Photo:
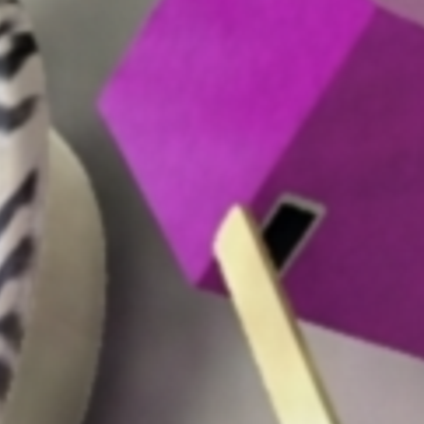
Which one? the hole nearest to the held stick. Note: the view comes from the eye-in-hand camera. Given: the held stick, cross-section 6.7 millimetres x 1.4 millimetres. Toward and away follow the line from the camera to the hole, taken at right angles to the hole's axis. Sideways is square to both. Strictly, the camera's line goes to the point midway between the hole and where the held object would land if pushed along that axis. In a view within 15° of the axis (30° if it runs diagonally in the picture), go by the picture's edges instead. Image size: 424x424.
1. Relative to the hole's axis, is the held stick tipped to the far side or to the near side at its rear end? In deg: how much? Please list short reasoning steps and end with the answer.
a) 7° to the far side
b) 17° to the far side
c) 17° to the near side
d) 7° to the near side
Leading end at x=229, y=222
30 mm back along its center line: x=286, y=366
If it were straight, that would be at x=319, y=380
The difference has a component of 26.3 px to the near side
At about 6.73 px/mm, that's 26.3 / 6.73 = 3.9 mm
Its rear end leans asin(3.9 / 30) = 7° that way, so its leading end points to the far side
=> d
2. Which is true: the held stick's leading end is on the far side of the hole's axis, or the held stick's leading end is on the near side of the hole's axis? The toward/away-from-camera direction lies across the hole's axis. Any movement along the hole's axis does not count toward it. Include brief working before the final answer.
Leading end at x=229, y=222, hole at x=277, y=242
Gap along the axis ≈ 3.0 mm
Pushed straight in, it lands at x=221, y=208
Its miss has a component of 58.1 px to the near side
Scale that way ≈ 6.34 px/mm
Offset = 58.1 / 6.34 = 9.2 mm
=> near side
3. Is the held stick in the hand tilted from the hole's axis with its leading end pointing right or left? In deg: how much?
4° right
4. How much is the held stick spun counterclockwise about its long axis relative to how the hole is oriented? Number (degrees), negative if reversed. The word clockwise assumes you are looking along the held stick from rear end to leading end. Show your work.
Across its leading end, its midline runs from x=217, y=244 to x=241, y=199
Matched to the hole, that would run from x=215, y=244 to x=243, y=200
So it's rolled about 5° counterclockwise
=> 5
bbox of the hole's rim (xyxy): [236, 201, 318, 283]
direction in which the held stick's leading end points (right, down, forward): [-0.25, -0.51, 0.82]
